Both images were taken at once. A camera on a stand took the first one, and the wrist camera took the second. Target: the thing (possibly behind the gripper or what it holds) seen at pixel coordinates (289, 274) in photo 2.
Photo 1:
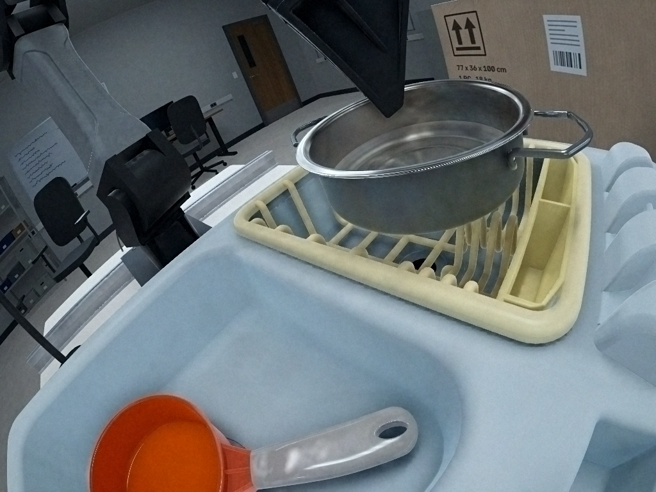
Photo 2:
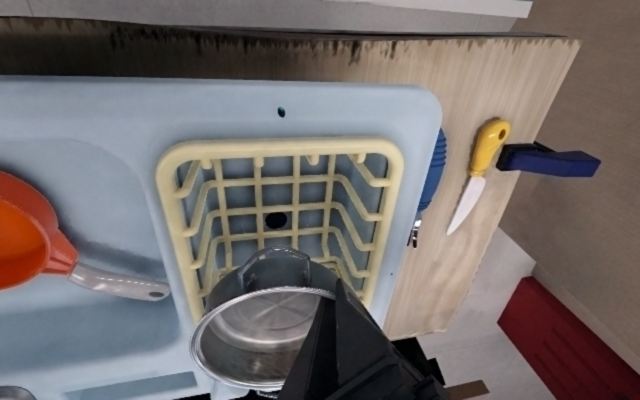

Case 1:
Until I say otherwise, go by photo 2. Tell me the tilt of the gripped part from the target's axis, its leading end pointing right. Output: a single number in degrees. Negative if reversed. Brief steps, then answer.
Leading end at (278, 303)
30 mm back along its center line: (280, 345)
If it were straight, that would be at (284, 344)
The difference has a component of 3.5 px left
At about 1.73 px/mm, that's 3.5 / 1.73 = 2.0 mm
Its rear end leans asin(2.0 / 30) = 4° that way, so its leading end points right
So: 4
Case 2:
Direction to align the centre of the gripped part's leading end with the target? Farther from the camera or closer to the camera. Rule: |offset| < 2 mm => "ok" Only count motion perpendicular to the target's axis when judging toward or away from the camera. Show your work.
Photo 2: leading end at (278, 303), target at (289, 274)
Photo 1: leading end at (424, 173), target at (405, 176)
Let g be the gap along the axis, d the offset away from photo 2's camera, and s the offset to the right in photo 2
s ≈ -10.0 mm
In photo 2 it looks 16.6 mm out along the axis: 0.73 g + 0.68 d + 0.02 s = 16.6
In photo 1 it looks 0.0 mm out along the axis: 0.89 g - 0.22 d + 0.39 s = 0.0
Solving: g = 8.3 mm, d = 15.8 mm
So: Closer
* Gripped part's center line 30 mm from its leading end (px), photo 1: (409, 112)
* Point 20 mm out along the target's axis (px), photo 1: (397, 141)
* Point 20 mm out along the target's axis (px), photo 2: (294, 298)
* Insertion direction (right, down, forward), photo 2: [-0.21, -0.54, 0.81]
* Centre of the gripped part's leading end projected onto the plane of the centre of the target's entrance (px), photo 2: (277, 293)
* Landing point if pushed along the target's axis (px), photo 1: (427, 188)
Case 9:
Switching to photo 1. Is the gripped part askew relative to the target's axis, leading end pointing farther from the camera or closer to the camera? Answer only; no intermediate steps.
Farther
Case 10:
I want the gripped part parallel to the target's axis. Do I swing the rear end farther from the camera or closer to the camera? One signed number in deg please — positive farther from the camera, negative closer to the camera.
3
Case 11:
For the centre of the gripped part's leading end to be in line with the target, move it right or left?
Left
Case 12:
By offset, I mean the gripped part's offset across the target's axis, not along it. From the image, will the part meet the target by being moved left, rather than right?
Yes
